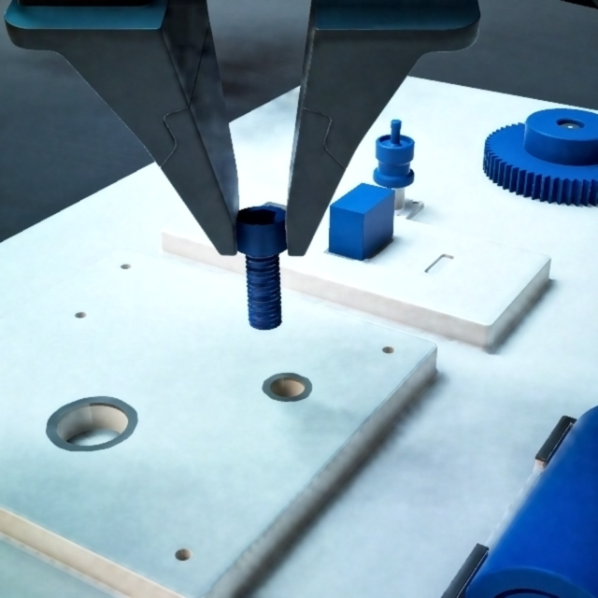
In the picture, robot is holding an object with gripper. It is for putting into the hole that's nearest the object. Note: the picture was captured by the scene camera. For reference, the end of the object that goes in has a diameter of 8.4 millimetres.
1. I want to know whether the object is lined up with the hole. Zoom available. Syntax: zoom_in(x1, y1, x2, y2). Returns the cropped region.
zoom_in(150, 180, 420, 450)
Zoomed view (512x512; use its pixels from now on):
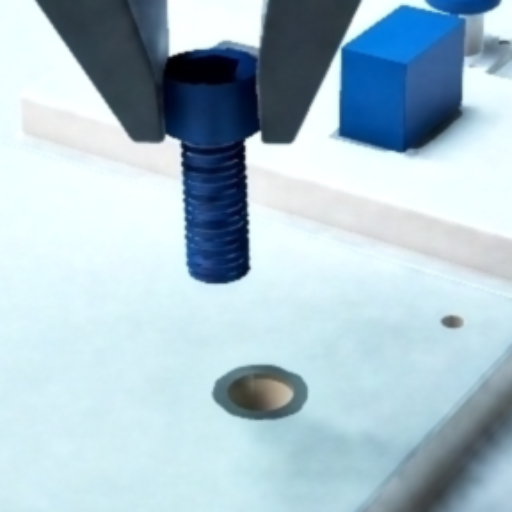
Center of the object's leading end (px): [218, 269]
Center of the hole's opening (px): [260, 391]
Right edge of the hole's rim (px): [293, 391]
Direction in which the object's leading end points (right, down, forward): [0.02, 0.90, 0.43]
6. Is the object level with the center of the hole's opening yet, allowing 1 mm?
No
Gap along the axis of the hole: 18.8 mm
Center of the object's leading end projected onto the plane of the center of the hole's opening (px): [220, 390]
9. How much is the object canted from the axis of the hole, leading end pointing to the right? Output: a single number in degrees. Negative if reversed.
+1
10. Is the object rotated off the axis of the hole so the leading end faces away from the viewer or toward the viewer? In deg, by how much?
Toward, 5 degrees
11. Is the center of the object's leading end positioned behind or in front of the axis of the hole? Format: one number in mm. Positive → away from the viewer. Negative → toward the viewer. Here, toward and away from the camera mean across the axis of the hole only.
+0.6
